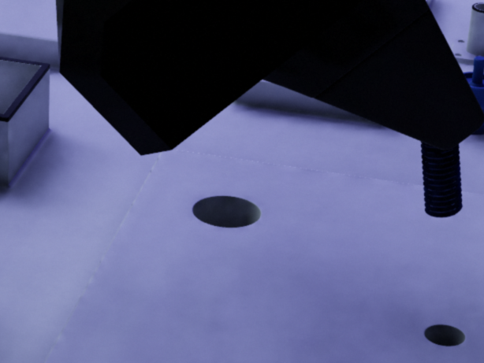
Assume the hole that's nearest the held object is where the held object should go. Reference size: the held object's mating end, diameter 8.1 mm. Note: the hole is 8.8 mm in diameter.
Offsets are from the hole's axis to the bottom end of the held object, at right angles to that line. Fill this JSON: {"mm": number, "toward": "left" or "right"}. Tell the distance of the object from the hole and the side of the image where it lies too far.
{"mm": 4, "toward": "left"}

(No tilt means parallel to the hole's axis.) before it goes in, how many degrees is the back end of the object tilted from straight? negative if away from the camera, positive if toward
+3°

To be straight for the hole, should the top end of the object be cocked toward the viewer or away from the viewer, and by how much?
Away from the viewer, 3°

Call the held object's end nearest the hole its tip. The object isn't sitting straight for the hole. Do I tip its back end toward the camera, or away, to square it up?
Away

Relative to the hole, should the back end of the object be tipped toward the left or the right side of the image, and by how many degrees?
Toward the right side, 10 degrees

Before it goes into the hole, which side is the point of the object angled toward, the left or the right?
It's angled toward the right.

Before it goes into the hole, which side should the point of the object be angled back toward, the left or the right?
It should be angled back toward the left.
